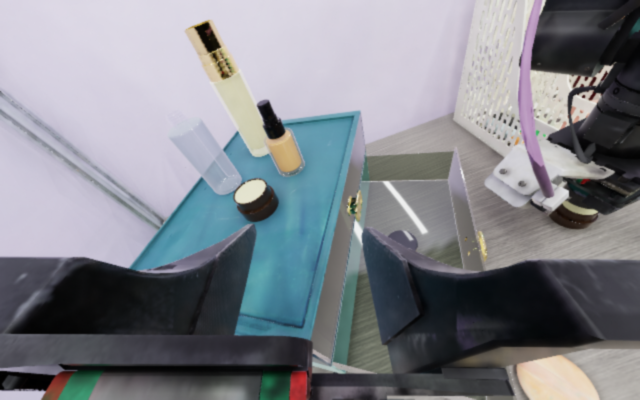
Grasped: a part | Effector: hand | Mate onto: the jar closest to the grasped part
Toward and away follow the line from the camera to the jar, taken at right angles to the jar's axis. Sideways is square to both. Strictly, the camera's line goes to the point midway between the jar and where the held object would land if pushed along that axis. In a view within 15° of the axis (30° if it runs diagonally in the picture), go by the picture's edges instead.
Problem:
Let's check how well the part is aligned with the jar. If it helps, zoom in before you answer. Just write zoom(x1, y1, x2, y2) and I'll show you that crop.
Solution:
zoom(510, 150, 610, 250)
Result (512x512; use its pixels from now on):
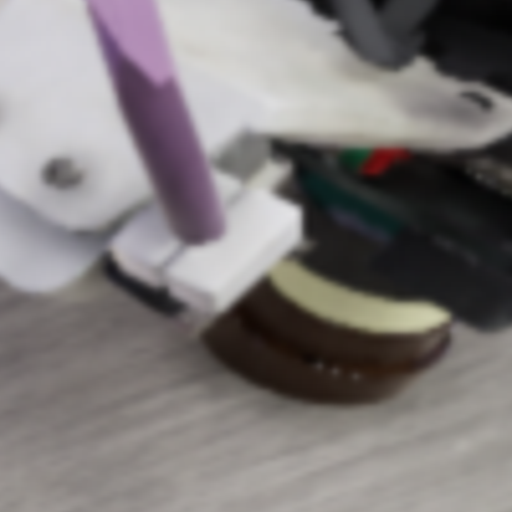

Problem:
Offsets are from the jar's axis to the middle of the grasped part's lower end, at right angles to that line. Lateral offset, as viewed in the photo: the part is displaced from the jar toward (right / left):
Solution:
Left

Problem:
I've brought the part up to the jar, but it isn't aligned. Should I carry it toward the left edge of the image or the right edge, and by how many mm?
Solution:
The right edge, 3.1 mm

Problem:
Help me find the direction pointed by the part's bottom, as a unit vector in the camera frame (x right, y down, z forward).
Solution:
[0.17, 0.67, 0.73]

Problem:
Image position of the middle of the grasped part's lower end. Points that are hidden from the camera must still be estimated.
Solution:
[373, 236]

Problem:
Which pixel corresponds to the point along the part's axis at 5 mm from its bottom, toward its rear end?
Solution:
[387, 223]

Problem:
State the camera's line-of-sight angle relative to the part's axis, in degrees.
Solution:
53.8°

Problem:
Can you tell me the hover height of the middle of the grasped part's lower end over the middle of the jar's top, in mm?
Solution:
22.1 mm

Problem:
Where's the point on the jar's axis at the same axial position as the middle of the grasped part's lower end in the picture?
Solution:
[409, 221]

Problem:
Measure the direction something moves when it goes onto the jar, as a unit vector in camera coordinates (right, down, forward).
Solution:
[0.25, 0.65, 0.72]

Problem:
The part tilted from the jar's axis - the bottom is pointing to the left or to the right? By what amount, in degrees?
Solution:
Left, 2.6°

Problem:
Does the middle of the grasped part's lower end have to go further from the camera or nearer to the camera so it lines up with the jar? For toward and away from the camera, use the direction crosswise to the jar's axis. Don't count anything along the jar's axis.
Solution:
Further

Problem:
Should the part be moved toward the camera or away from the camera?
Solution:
away from the camera

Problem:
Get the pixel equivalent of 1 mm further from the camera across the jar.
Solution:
2.9

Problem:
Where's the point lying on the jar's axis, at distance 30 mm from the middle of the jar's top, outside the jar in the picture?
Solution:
[429, 199]

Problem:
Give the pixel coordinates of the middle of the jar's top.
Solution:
[359, 276]

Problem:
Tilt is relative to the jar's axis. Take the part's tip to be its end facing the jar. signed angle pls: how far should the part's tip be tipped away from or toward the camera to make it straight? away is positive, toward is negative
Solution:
+4.2°

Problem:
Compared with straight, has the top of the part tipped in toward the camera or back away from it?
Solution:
It has tipped 4.2 degrees back away from the camera.
